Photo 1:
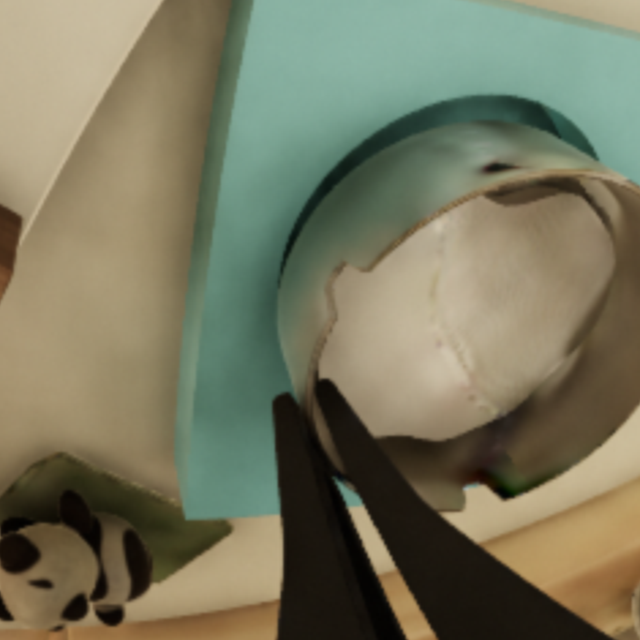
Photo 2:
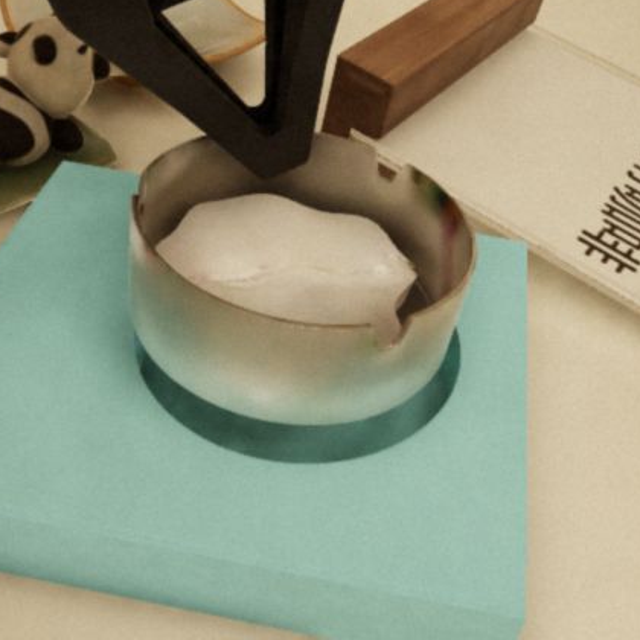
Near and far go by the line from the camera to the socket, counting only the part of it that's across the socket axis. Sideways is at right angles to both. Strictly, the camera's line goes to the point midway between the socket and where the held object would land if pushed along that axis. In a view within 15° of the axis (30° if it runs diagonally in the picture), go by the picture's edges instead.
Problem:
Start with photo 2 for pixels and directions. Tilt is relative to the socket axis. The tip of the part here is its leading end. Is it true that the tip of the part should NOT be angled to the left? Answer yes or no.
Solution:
yes
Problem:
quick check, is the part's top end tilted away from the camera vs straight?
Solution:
yes
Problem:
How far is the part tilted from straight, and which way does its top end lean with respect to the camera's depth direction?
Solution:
3 degrees, top end away from the camera
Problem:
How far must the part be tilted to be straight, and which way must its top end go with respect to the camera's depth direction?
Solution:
3 degrees, top end toward the camera
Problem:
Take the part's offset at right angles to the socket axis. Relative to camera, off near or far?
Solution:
Far
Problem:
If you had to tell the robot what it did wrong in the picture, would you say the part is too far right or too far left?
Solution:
I'd say it's too far left.
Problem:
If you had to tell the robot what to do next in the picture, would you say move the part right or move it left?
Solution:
I'd say move it right.
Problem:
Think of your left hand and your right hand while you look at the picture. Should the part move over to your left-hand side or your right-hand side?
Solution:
It should move over to the right-hand side.
